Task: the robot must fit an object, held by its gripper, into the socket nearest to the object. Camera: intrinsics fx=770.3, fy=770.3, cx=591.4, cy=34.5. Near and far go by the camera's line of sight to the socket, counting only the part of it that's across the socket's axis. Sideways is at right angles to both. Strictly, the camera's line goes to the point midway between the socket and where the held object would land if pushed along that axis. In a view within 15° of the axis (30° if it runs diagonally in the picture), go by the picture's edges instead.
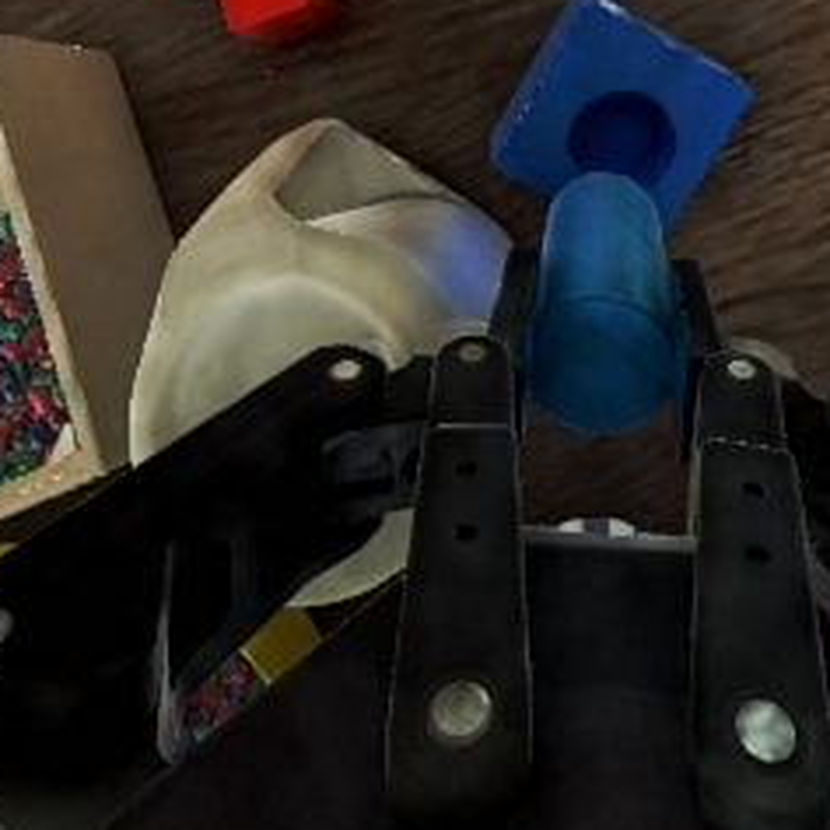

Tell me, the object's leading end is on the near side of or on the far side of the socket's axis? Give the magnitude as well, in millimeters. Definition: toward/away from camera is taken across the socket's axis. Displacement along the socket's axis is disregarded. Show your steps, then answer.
Leading end at [603, 223], socket at [621, 144]
Gap along the axis ≈ 22.4 mm
Pushed straight in, it lands at [593, 190]
Its miss has a component of 32.1 px to the far side
Scale that way ≈ 3.23 px/mm
Offset = 32.1 / 3.23 = 9.9 mm
=> 9.9 mm to the far side
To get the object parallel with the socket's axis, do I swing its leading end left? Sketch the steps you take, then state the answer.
Leading end at [603, 223]
50 mm back along its center line: [600, 337]
If it were straight, that would be at [637, 331]
The difference has a component of 36.1 px left
At about 5.02 px/mm, that's 36.1 / 5.02 = 7.2 mm
Its tail end leans asin(7.2 / 50) = 8° that way, so its leading end points right
=> Yes
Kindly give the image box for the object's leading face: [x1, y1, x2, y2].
[548, 171, 659, 274]
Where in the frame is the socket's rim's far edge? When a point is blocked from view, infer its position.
[640, 193]
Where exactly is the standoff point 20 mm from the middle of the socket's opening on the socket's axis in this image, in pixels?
[633, 170]
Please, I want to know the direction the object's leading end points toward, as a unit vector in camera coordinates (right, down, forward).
[0.03, -0.21, 0.98]
